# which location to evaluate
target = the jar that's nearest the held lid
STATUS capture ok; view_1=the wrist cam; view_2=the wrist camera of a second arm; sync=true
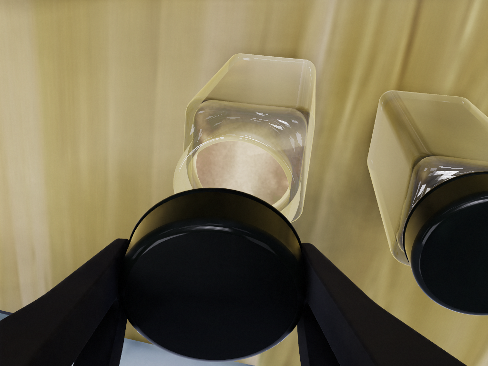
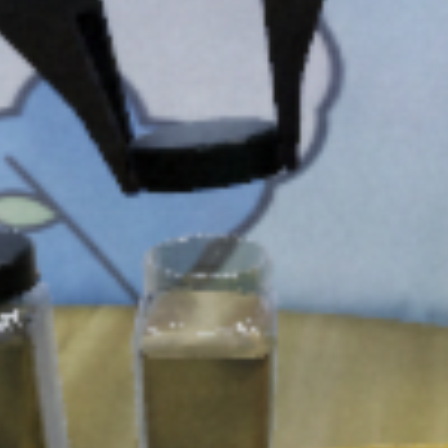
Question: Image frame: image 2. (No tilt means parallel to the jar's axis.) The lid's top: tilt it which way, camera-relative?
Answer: Toward the camera.
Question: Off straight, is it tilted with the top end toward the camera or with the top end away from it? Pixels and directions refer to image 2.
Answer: Top away
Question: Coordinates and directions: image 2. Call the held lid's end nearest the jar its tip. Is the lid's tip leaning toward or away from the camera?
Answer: It's leaning toward the camera.
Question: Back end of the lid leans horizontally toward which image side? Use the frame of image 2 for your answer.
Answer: Left
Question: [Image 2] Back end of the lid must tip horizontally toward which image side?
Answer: Right
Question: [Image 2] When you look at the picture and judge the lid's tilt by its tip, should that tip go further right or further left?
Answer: The tip should go further left.
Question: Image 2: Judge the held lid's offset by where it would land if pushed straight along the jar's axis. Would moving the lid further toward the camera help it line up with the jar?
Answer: Yes
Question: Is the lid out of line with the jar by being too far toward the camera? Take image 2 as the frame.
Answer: No
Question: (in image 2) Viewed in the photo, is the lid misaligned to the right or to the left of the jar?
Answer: Right
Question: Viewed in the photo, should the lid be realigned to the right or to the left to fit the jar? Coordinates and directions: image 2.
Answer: Left
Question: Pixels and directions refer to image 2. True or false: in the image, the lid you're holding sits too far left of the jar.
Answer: False
